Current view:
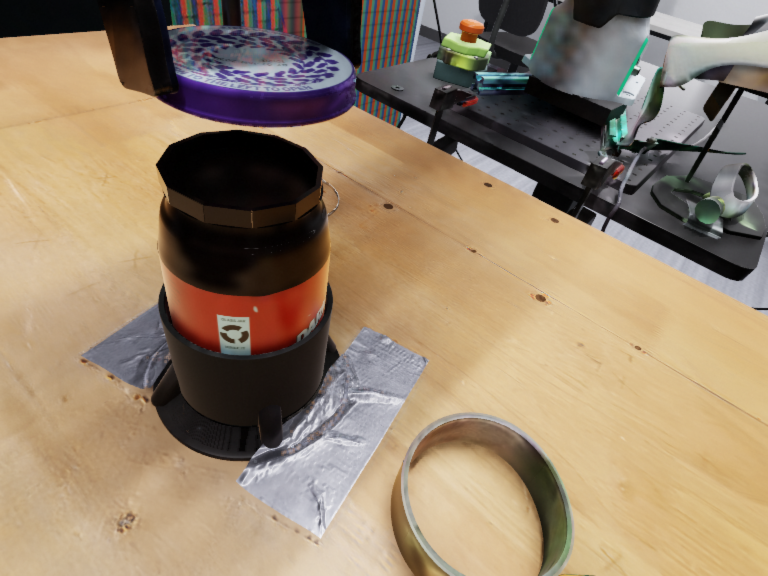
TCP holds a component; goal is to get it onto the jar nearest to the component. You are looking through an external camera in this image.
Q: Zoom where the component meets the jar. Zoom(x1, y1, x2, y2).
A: zoom(110, 0, 430, 320)
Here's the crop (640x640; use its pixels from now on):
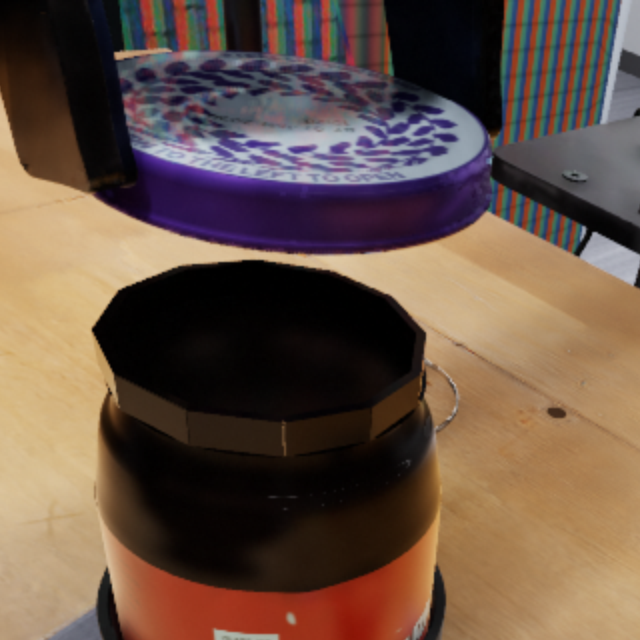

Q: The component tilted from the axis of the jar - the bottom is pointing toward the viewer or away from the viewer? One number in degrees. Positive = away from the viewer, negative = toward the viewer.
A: -0.8

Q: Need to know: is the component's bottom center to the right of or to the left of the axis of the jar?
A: right

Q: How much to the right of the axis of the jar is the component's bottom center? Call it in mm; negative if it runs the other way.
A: 4.6

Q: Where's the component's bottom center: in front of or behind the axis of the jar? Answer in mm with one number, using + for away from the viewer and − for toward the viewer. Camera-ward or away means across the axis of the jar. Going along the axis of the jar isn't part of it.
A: -2.4

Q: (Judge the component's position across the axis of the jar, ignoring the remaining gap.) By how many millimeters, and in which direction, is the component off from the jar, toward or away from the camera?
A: 2.4 mm toward the camera

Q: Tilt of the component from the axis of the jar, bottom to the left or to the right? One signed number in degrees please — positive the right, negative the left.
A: 1.0
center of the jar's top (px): [269, 330]
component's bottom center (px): [292, 169]
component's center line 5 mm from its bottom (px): [291, 137]
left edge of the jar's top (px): [93, 322]
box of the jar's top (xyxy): [93, 259, 425, 419]
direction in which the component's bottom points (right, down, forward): [-0.16, 0.73, 0.66]
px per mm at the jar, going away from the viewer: 2.6
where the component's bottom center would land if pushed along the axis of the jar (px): [294, 338]
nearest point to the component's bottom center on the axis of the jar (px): [263, 161]
